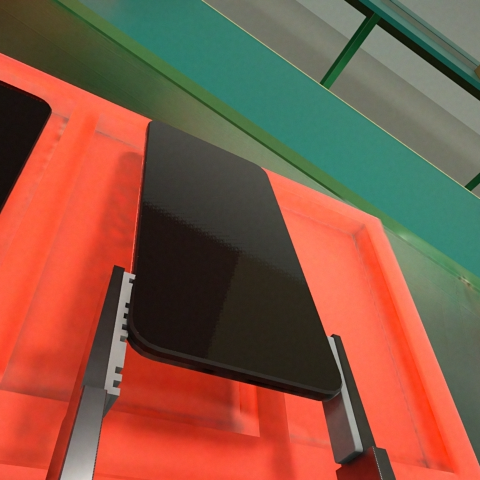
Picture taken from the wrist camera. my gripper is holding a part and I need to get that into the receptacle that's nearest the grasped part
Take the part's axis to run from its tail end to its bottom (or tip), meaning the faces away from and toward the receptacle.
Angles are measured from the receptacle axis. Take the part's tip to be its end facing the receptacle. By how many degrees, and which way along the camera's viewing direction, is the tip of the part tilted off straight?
8° toward the camera

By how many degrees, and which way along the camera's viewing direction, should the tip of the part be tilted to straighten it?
8° away from the camera

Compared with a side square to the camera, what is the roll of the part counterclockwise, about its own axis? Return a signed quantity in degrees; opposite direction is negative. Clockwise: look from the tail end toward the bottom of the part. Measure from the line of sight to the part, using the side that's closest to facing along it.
+21

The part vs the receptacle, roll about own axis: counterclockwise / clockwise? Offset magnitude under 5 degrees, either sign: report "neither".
neither

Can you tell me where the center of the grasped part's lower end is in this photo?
(217, 231)

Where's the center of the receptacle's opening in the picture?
(162, 241)

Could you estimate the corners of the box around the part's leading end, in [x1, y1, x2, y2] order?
[119, 126, 338, 409]

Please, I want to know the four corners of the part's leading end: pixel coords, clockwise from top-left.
(145, 126), (260, 176), (338, 409), (119, 356)

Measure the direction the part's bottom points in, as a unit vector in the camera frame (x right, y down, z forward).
[-0.47, 0.75, 0.46]

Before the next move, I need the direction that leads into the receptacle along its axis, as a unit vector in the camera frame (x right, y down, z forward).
[-0.50, 0.64, 0.58]

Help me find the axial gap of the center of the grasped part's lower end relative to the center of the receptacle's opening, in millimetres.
20.0

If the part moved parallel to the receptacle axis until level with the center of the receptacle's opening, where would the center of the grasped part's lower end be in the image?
(197, 259)

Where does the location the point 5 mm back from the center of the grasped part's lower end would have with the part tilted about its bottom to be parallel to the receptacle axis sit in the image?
(222, 224)
